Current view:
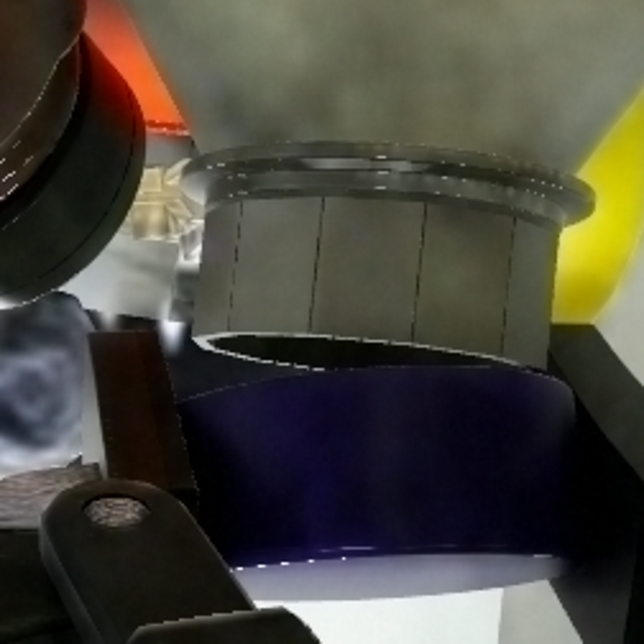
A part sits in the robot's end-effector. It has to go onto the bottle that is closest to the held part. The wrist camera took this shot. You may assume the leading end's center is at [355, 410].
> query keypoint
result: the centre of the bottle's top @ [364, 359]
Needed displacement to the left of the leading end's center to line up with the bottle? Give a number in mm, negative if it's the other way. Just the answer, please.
0

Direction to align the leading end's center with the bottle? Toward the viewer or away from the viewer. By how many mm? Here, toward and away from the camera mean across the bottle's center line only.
Can't tell exactly from this view: probably between 3 mm toward and 8 mm away. A closer look or another angle would help.

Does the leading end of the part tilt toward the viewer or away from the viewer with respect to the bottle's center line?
away

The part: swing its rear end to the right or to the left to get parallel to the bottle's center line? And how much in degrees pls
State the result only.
left, 10°

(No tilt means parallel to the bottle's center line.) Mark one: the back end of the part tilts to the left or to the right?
right

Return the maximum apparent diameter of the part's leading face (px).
421 px

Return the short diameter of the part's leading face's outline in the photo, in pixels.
86 px

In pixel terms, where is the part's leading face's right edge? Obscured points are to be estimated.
[572, 398]

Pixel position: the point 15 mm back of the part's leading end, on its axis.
[366, 561]

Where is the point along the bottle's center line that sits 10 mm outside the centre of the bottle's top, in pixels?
[353, 457]

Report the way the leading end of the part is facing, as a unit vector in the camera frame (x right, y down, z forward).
[-0.02, -0.97, 0.24]

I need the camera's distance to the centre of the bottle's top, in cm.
16.4 cm

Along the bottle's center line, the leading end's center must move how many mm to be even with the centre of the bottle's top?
5 mm

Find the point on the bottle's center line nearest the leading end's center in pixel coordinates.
[358, 412]

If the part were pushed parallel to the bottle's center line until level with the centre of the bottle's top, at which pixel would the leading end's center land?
[361, 356]

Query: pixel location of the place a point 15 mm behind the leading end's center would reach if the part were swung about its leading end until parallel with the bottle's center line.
[339, 561]
